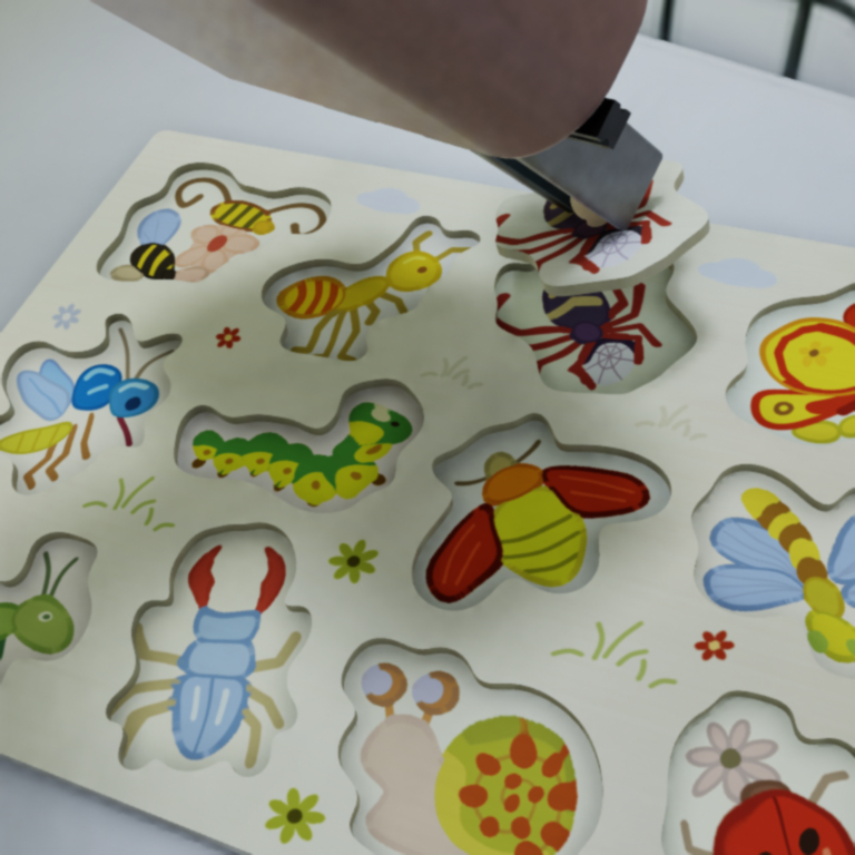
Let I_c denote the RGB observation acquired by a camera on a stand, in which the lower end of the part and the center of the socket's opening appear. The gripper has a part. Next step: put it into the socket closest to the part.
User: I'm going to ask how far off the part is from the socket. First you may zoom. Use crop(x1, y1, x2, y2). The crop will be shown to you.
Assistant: crop(470, 140, 850, 520)
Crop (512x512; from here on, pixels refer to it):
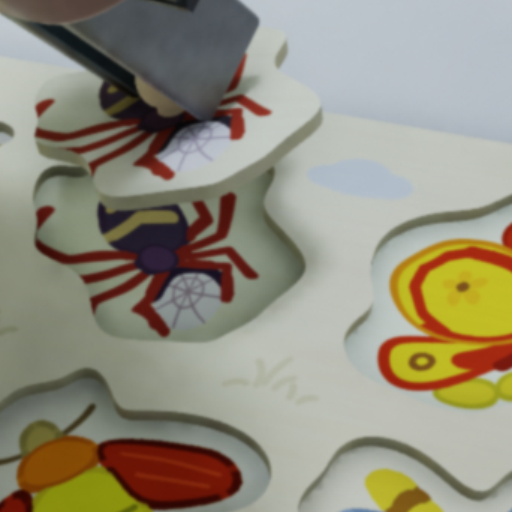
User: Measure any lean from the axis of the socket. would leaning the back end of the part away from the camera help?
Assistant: no
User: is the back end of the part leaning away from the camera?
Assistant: yes
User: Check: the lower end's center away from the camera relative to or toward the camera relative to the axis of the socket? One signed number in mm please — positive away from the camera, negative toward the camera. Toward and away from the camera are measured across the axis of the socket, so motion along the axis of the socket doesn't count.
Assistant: +4.7
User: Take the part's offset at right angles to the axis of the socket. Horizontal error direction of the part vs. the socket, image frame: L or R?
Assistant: R
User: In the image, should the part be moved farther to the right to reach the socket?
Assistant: No
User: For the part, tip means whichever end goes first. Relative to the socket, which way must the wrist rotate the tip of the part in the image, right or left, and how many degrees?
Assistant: Left, 12 degrees
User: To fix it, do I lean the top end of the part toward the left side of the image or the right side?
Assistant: Right side
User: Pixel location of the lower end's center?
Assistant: (169,117)
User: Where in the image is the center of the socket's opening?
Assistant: (163,229)
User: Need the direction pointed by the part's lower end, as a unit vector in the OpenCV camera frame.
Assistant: [0.29, 0.72, 0.63]
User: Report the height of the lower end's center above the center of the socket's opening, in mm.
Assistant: 29.6 mm
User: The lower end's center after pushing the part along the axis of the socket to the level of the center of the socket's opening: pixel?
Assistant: (168,214)
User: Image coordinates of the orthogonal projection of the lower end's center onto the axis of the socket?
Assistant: (164,132)
